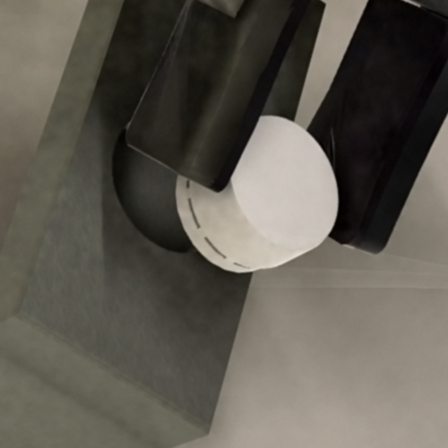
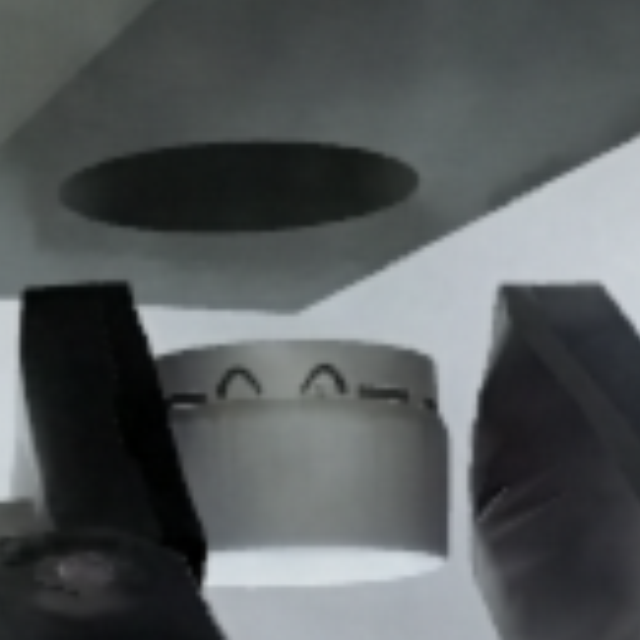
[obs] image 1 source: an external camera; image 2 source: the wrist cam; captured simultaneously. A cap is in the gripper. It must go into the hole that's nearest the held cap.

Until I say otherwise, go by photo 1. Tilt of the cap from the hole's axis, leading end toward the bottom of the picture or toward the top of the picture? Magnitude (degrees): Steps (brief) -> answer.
Leading end at [228, 207]
10 mm back along its center line: [270, 188]
If it were straight, that would be at [270, 188]
The difference has a component of 0.5 px toward the bottom of the picture
At about 6.7 px/mm, that's 0.5 / 6.7 = 0.1 mm
Its tail end leans asin(0.1 / 10) = 1° that way, so its leading end points toward the top of the picture
Final answer: 1° up
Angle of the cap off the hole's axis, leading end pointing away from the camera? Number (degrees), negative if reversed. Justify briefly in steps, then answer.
Leading end at [228, 207]
10 mm back along its center line: [270, 188]
If it were straight, that would be at [270, 188]
The difference has a component of 0.2 px further from the camera
At about 4.8 px/mm, that's 0.2 / 4.8 = 0.0 mm
Its tail end leans asin(0.0 / 10) = 0° that way
Final answer: 0
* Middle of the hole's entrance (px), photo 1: [171, 181]
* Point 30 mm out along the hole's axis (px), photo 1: [294, 120]
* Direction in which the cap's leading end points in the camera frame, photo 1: [-0.55, 0.31, 0.77]
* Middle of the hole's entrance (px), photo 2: [236, 190]
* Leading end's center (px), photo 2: [277, 369]
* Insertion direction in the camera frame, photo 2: [0.00, -0.99, 0.17]
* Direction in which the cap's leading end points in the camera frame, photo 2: [0.00, -0.99, 0.16]
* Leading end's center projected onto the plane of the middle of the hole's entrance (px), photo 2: [273, 216]
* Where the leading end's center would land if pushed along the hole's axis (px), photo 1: [186, 227]
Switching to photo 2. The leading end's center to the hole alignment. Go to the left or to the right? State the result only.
Left
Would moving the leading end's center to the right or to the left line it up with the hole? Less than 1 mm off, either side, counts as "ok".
Left
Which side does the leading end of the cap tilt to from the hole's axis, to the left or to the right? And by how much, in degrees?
0°
